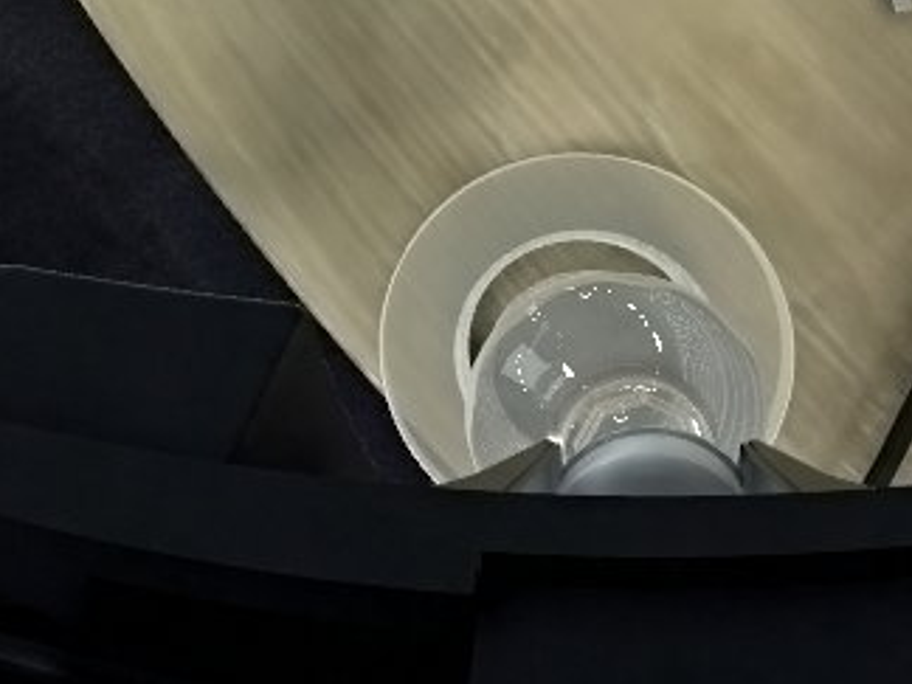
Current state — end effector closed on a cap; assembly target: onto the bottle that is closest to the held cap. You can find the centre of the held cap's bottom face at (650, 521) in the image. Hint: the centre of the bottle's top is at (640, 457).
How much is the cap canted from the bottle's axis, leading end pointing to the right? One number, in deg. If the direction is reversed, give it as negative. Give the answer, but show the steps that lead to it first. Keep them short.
Leading end at (650, 521)
10 mm back along its center line: (650, 544)
If it were straight, that would be at (658, 538)
The difference has a component of 8.1 px to the left
At about 7.82 px/mm, that's 8.1 / 7.82 = 1.0 mm
Its back end leans asin(1.0 / 10) = 6° that way, so its leading end points to the right
So: 6

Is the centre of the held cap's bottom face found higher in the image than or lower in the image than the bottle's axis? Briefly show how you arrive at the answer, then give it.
Leading end at (650, 521), bottle at (640, 457)
Gap along the axis ≈ 34.5 mm
Pushed straight on, it lands at (628, 476)
Its miss has a component of 18.7 px toward the bottom of the picture
Scale that way ≈ 5.6 px/mm
Offset = 18.7 / 5.6 = 3.3 mm
So: Lower

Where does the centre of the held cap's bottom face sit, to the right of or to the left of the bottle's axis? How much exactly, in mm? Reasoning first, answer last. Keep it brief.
Leading end at (650, 521), bottle at (640, 457)
Gap along the axis ≈ 34.5 mm
Pushed straight on, it lands at (628, 476)
Its miss has a component of 12.2 px to the left
Scale that way ≈ 6.02 px/mm
Offset = 12.2 / 6.02 = 2.0 mm
So: 2.0 mm left

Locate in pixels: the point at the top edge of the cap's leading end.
(650, 425)

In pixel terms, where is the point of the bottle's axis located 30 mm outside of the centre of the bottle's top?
(661, 492)

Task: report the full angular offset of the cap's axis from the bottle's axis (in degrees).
8
